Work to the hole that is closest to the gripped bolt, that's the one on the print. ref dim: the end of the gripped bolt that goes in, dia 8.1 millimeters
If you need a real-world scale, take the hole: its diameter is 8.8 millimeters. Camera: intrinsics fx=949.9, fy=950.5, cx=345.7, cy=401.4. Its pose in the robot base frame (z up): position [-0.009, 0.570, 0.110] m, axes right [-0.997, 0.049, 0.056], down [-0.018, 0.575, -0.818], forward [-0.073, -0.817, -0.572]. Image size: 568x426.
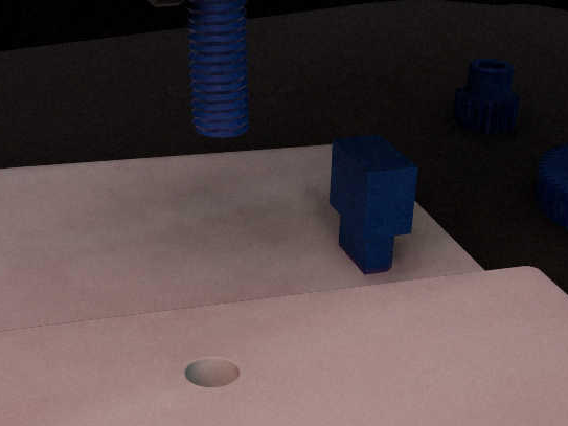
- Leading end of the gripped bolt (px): [221, 127]
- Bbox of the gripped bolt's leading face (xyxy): [192, 117, 249, 137]
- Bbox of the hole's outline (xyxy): [185, 357, 238, 386]
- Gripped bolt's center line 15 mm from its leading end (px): [216, 17]
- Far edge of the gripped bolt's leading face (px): [220, 117]
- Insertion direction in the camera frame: [-0.06, 0.82, 0.57]
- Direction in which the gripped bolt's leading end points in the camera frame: [-0.04, 0.81, 0.58]
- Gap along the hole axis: 42 mm
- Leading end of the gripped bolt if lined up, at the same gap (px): [205, 124]
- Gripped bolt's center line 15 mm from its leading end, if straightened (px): [219, 17]
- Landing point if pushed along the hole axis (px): [226, 375]
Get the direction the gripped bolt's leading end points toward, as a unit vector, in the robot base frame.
[-0.02, -0.01, -1.00]
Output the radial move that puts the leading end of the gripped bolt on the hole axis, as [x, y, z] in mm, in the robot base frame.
[2.4, -1.0, 0.0]
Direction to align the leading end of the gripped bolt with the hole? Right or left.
Left
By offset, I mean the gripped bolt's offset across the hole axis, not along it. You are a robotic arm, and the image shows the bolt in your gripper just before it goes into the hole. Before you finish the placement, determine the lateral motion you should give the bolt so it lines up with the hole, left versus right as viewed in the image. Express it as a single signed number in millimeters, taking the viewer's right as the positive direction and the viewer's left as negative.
-2 mm
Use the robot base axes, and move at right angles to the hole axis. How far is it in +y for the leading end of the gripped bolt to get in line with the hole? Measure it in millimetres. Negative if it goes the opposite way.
-1
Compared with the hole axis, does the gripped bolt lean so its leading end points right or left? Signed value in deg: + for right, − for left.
1
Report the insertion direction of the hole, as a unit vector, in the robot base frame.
[0.00, 0.00, -1.00]
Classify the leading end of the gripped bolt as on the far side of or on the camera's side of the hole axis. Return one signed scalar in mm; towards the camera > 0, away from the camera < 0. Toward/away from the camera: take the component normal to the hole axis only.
1
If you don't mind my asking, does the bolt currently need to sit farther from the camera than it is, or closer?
farther
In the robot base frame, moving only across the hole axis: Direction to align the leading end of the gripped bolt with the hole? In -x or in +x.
+x
